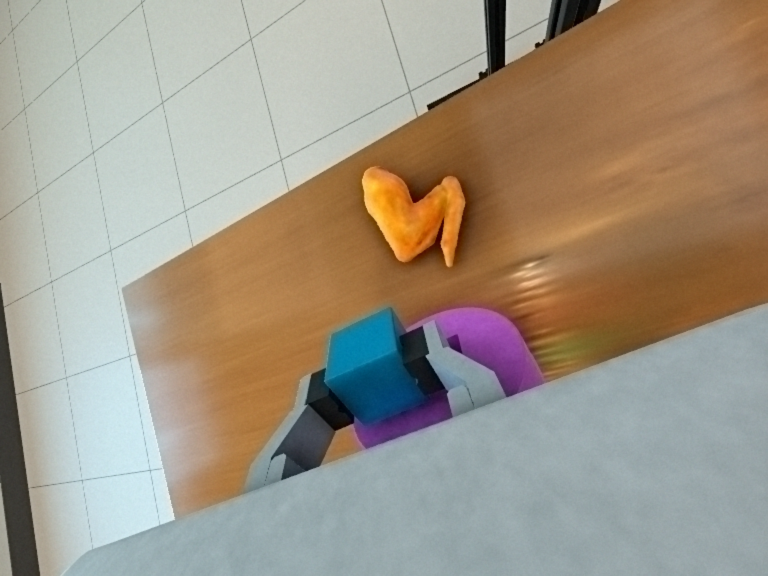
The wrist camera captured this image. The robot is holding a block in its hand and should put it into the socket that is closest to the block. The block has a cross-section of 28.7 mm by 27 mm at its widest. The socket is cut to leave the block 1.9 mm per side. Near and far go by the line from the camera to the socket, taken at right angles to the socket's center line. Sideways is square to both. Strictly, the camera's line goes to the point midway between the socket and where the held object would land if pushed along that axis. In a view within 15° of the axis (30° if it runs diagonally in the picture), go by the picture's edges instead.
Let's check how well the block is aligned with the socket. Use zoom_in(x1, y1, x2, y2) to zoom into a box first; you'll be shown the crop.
zoom_in(290, 270, 550, 530)
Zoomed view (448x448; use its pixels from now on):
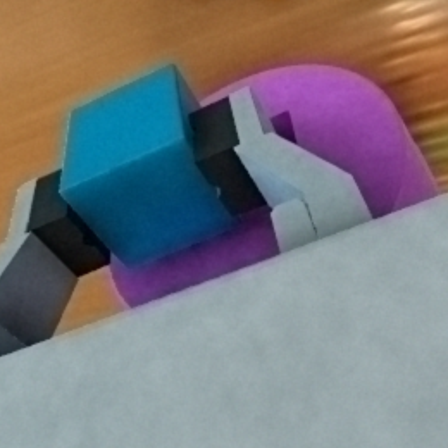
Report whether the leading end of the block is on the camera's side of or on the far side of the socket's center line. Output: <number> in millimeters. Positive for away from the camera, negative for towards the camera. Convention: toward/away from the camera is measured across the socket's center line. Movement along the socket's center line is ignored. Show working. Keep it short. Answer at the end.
Leading end at [179, 202], socket at [238, 173]
Gap along the axis ≈ 5.0 mm
Pushed straight in, it lands at [189, 215]
Its miss has a component of 0.8 px towards the camera
Scale that way ≈ 2.63 px/mm
Offset = 0.8 / 2.63 = 0.3 mm
Final answer: -0.3
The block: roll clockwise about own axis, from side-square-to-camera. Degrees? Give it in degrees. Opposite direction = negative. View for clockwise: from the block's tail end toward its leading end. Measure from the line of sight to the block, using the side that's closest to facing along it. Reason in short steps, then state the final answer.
Across its leading end, its midline runs from [127, 224] to [233, 180]
Square to the camera, that would run from [131, 241] to [225, 165]
So it's rolled about 22° clockwise
Final answer: 22
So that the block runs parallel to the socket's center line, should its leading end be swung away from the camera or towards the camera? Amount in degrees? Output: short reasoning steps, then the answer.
If it were straight, the block would be seen about 53° from end-on
It's seen about 47° from end-on
Its tail end leans 53 - 47 = 6° towards the camera, so its leading end points away from the camera
Final answer: towards, 6°
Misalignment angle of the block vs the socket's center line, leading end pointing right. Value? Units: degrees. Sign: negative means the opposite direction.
-3
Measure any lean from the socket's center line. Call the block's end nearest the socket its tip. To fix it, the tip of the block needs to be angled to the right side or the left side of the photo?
It needs to be angled to the right side.
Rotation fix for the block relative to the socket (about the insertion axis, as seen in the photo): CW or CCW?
CW
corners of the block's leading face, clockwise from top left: [126, 184], [223, 141], [244, 225], [127, 272]
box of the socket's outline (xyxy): [181, 109, 309, 246]
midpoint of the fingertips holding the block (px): [147, 151]
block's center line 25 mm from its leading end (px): [128, 133]
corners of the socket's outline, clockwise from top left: [184, 156], [288, 109], [309, 196], [181, 246]
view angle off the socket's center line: 52°
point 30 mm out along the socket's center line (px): [173, 87]
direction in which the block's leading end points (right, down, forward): [0.46, 0.76, 0.46]
